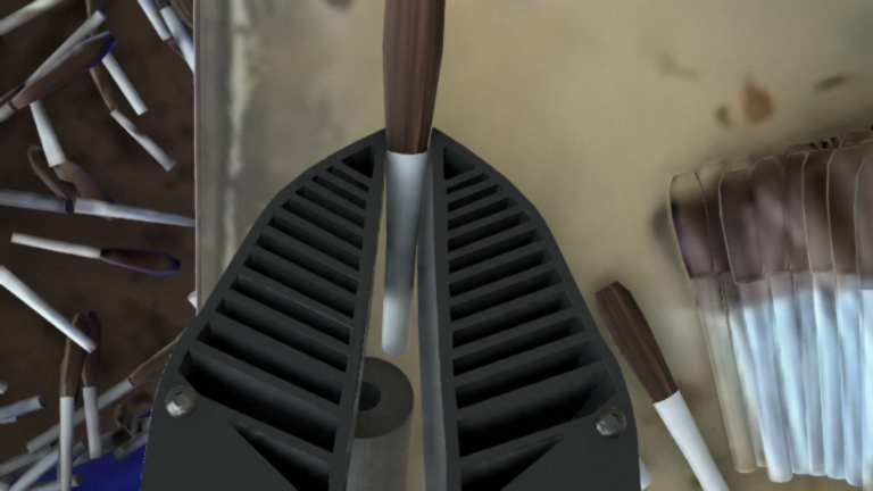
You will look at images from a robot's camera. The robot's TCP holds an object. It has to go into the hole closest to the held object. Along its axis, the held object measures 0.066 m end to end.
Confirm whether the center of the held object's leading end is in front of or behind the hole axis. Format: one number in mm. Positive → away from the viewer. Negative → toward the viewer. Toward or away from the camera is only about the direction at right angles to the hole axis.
8
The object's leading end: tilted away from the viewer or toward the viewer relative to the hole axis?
toward
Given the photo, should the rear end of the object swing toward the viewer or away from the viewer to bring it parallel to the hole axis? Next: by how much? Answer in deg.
toward, 3.4°
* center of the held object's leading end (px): x=395, y=346
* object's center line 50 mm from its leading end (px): x=409, y=86
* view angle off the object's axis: 43.0°
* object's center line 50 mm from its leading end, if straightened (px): x=410, y=99
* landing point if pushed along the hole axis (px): x=394, y=356
